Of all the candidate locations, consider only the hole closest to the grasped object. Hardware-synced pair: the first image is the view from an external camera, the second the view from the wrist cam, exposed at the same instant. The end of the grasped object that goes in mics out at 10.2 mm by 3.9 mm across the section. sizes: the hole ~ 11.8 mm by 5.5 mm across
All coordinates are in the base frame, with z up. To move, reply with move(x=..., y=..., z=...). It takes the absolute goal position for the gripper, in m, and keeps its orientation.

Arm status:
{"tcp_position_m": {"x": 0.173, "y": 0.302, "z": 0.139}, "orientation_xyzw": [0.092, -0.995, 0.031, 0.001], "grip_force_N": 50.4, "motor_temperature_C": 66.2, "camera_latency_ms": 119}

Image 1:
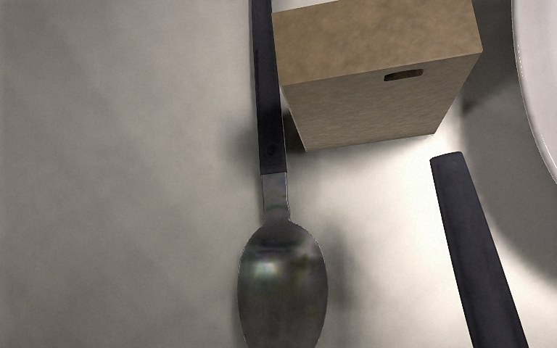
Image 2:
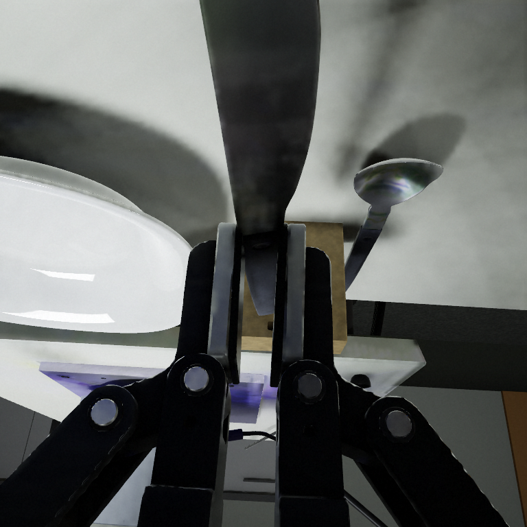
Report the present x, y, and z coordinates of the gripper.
{"x": 0.173, "y": 0.302, "z": 0.139}
